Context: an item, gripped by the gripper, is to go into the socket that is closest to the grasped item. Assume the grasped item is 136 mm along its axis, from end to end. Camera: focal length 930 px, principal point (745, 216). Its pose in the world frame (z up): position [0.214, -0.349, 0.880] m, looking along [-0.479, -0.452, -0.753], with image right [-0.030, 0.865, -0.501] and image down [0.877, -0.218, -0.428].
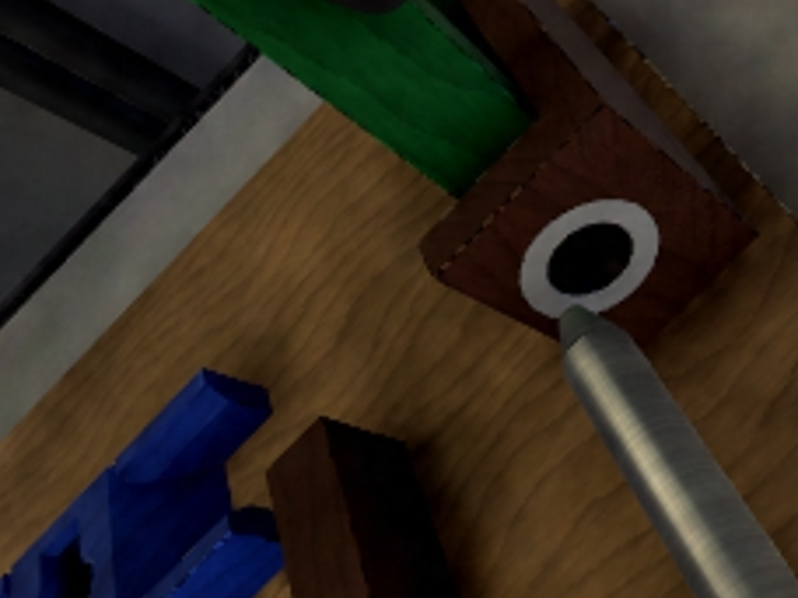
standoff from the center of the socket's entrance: 14.0 mm
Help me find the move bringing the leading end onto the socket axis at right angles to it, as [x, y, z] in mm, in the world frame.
[-1.9, 2.3, -9.5]
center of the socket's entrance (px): (591, 260)
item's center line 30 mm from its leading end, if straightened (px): (683, 499)
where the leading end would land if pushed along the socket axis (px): (531, 248)
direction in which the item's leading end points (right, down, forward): [-0.52, -0.56, 0.64]
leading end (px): (571, 315)
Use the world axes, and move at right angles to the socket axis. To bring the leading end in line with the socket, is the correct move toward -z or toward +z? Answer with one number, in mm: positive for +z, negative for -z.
-9.5
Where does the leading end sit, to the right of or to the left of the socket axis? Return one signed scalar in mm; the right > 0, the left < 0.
-6.0
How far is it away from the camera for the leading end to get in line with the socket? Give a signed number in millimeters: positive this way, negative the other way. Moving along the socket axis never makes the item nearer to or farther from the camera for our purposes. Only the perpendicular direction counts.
+8.0
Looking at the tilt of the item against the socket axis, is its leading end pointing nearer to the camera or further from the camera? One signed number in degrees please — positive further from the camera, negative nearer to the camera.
0
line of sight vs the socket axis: 46°
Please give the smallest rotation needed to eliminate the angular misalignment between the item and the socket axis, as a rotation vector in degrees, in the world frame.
[0, 0, -1]
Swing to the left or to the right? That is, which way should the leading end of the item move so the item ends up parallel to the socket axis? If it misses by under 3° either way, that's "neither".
neither
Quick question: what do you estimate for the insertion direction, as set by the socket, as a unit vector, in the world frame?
[-0.79, -0.61, 0.01]
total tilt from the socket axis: 1°
